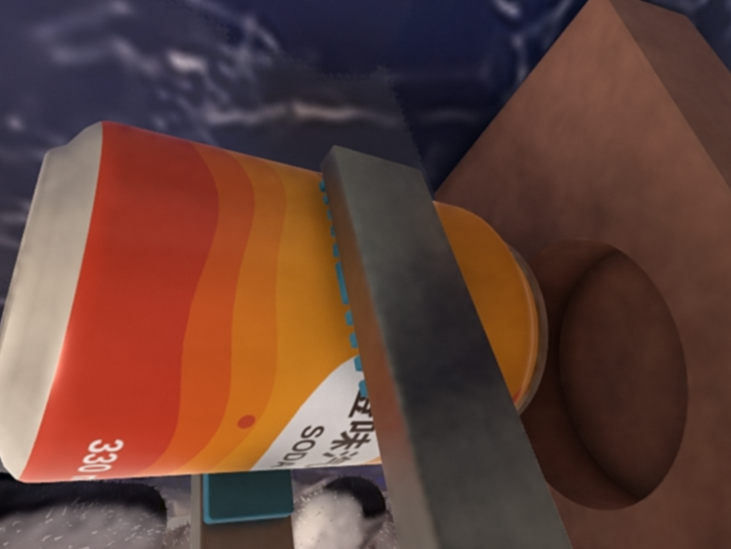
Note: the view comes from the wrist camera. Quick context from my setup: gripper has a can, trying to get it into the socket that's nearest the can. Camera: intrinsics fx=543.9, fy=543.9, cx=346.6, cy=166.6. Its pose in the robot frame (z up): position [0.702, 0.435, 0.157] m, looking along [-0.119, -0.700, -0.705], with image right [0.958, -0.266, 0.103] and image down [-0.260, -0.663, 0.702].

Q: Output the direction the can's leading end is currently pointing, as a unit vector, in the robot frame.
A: [0.70, -0.71, -0.10]
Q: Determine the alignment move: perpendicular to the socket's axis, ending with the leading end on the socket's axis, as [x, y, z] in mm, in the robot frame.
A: [6.0, 8.4, 14.0]
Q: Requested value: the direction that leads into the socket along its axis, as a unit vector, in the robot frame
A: [0.82, -0.58, 0.00]
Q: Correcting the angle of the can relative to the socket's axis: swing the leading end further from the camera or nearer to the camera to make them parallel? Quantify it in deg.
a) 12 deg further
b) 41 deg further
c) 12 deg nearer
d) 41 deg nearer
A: c
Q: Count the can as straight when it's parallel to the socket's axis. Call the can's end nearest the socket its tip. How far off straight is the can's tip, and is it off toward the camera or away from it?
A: 12°, away from the camera
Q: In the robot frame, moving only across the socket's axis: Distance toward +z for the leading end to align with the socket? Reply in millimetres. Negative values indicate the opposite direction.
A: 14
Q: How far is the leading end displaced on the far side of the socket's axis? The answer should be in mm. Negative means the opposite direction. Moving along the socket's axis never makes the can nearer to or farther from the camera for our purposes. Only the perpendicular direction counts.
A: 16
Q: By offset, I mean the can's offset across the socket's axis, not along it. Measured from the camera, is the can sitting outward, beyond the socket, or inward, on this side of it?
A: Outward
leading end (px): (471, 328)
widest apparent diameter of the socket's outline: 275 px
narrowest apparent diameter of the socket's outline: 185 px
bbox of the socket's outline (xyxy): [499, 237, 687, 509]
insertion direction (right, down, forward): [0.94, 0.17, 0.31]
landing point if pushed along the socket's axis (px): (534, 333)
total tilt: 12 deg
